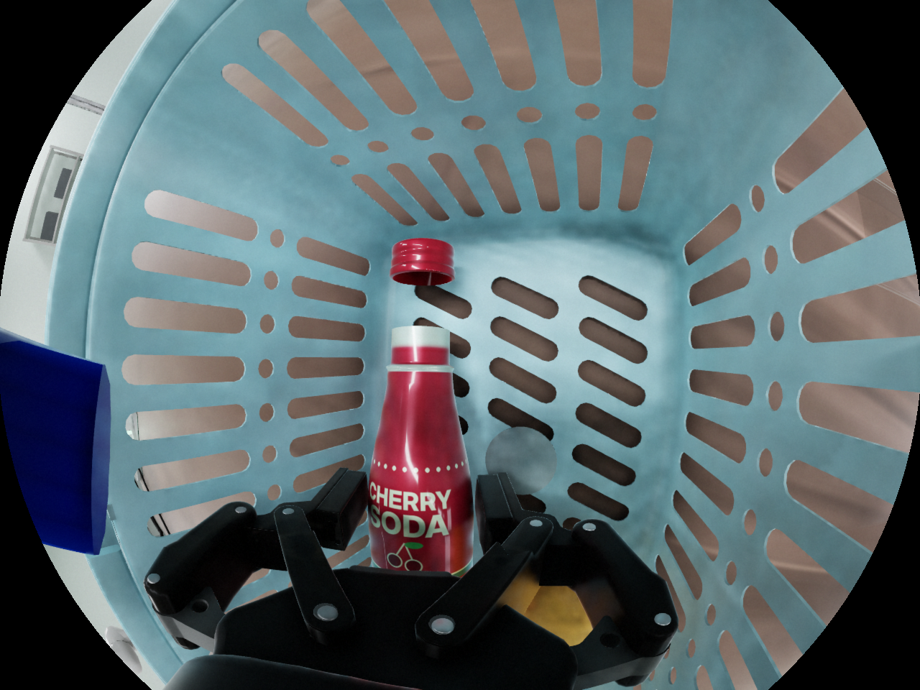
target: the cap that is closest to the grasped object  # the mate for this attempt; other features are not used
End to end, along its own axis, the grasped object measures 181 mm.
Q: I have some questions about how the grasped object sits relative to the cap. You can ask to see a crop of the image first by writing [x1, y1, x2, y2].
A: [260, 200, 660, 600]
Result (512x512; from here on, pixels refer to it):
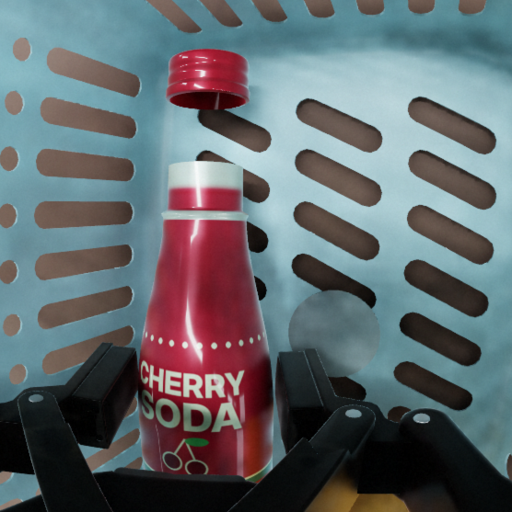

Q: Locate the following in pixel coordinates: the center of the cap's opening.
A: [207, 101]

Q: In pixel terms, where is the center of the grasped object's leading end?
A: [205, 167]

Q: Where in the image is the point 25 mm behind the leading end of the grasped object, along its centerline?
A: [204, 232]

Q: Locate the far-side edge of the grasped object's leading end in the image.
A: [205, 173]

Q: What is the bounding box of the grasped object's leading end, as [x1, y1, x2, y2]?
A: [168, 161, 242, 173]

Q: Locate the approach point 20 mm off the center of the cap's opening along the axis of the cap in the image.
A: [206, 152]

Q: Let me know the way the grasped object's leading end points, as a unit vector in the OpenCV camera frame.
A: [0.01, -0.99, 0.11]

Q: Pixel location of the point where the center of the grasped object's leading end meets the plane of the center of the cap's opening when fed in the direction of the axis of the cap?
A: [207, 103]

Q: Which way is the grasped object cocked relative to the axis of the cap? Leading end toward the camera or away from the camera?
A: away

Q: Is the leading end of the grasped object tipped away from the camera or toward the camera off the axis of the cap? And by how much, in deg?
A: 4.6° away

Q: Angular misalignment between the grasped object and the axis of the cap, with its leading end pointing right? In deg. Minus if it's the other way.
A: 0.5

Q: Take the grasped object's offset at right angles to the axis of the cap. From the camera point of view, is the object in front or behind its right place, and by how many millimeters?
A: Behind, 3 mm

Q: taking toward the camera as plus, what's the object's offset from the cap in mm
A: -3 mm

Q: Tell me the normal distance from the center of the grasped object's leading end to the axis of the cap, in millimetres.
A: 3
